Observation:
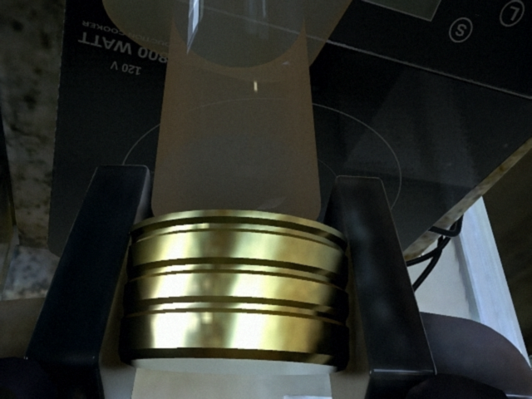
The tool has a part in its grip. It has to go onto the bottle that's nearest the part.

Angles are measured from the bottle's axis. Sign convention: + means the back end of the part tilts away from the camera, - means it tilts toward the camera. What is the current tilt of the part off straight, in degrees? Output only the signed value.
+14

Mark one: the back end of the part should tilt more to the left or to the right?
right

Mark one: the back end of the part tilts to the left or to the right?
left

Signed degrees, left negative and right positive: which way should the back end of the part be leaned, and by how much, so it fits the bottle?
+2°
